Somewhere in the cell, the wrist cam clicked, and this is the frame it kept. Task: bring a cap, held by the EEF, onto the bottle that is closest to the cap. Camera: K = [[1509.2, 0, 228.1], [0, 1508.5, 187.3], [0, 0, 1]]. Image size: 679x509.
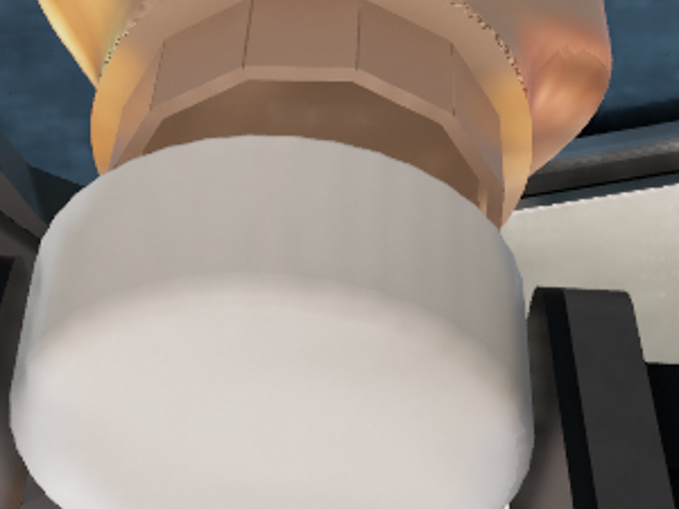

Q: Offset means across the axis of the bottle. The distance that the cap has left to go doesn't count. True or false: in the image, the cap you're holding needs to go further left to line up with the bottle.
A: False
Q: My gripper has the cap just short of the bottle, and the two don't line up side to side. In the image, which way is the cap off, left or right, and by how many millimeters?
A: Left, 2 mm
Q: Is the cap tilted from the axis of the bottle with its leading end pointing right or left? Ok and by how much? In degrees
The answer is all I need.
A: 1 deg left
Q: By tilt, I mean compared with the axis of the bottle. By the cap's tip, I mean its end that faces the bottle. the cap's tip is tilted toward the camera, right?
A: yes
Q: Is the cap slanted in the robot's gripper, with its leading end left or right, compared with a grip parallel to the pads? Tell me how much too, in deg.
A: 0 deg
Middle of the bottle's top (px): (303, 225)
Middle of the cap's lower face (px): (278, 303)
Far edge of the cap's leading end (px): (268, 438)
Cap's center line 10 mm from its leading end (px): (271, 402)
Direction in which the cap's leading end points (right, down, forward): [0.08, -0.74, 0.67]
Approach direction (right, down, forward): [0.09, -0.65, 0.76]
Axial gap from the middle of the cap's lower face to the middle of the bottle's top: 10 mm
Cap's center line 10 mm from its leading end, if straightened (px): (271, 393)
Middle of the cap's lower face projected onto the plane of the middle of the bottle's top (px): (285, 225)
